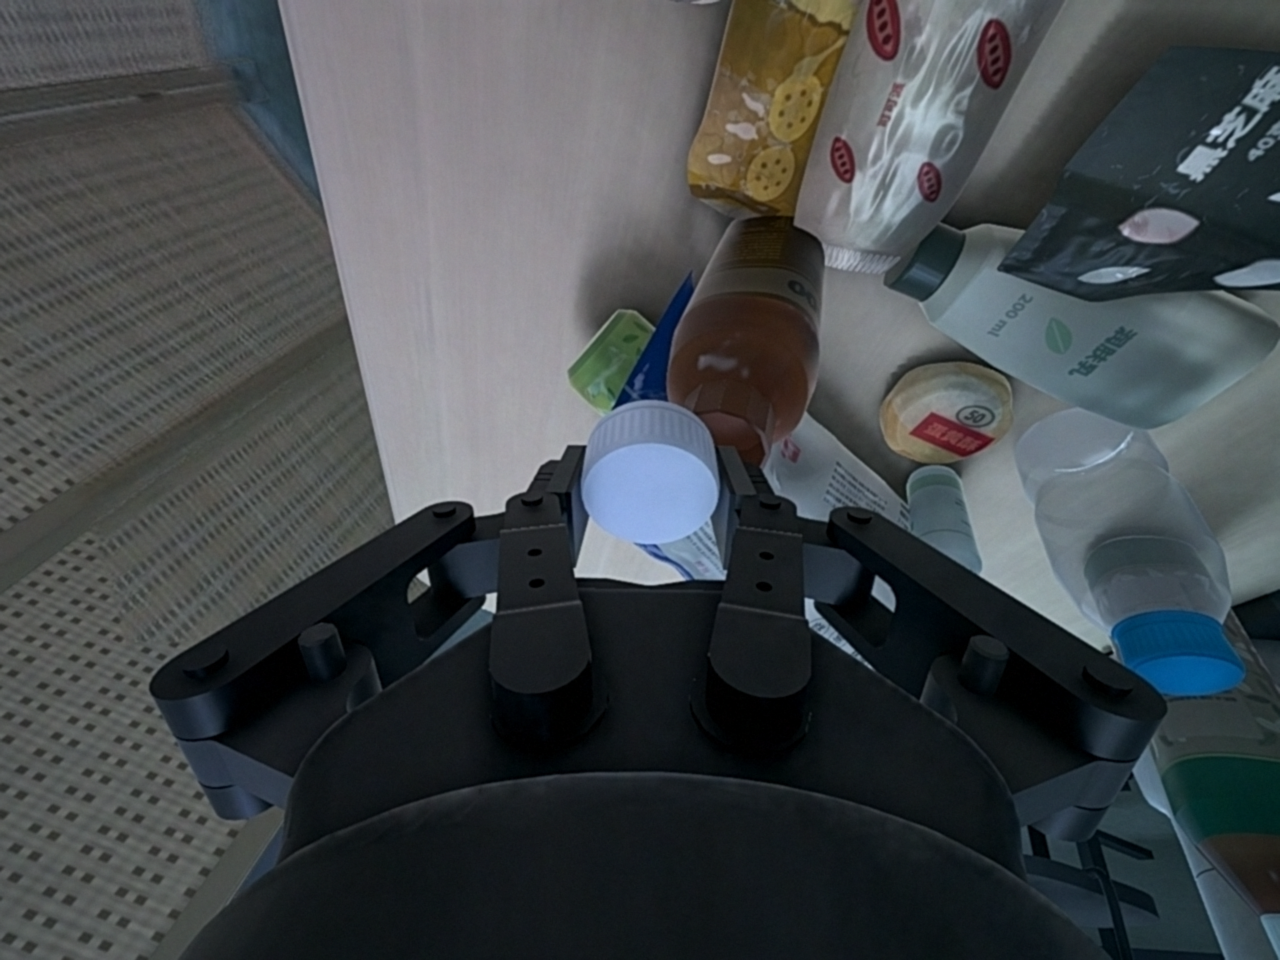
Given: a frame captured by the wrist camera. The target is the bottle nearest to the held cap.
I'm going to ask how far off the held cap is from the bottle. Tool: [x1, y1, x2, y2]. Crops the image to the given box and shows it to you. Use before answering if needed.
[510, 200, 880, 570]
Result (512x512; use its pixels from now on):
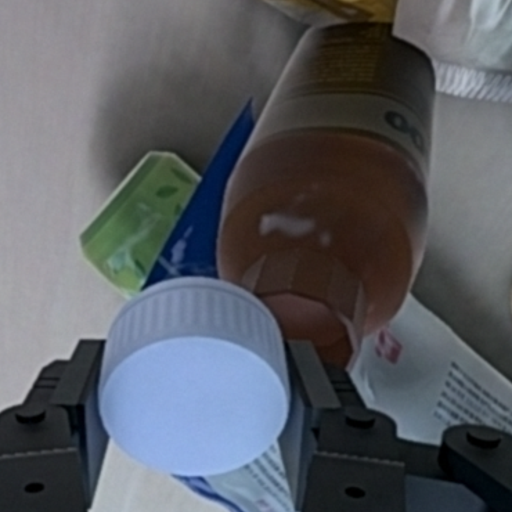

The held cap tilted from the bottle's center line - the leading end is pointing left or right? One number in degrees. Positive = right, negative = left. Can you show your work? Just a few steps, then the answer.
Leading end at (194, 349)
20 mm back along its center line: (193, 409)
If it were straight, that would be at (167, 413)
The difference has a component of 24.3 px right
At about 4.98 px/mm, that's 24.3 / 4.98 = 4.9 mm
Its rear end leans asin(4.9 / 20) = 14° that way, so its leading end points left
Final answer: -14

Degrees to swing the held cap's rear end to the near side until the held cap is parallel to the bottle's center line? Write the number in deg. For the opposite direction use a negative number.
-9

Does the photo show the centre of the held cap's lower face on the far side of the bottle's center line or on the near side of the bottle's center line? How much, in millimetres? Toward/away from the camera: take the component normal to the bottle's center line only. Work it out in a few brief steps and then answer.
Leading end at (194, 349), bottle at (289, 345)
Gap along the axis ≈ 16.9 mm
Pushed straight on, it lands at (213, 303)
Its miss has a component of 15.1 px to the near side
Scale that way ≈ 3.19 px/mm
Offset = 15.1 / 3.19 = 4.7 mm
Final answer: 4.7 mm to the near side
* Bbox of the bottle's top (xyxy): [223, 289, 359, 394]
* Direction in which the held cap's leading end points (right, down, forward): [0.02, -0.64, 0.77]
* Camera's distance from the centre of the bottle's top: 16.8 cm
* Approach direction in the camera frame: [0.29, -0.68, 0.67]
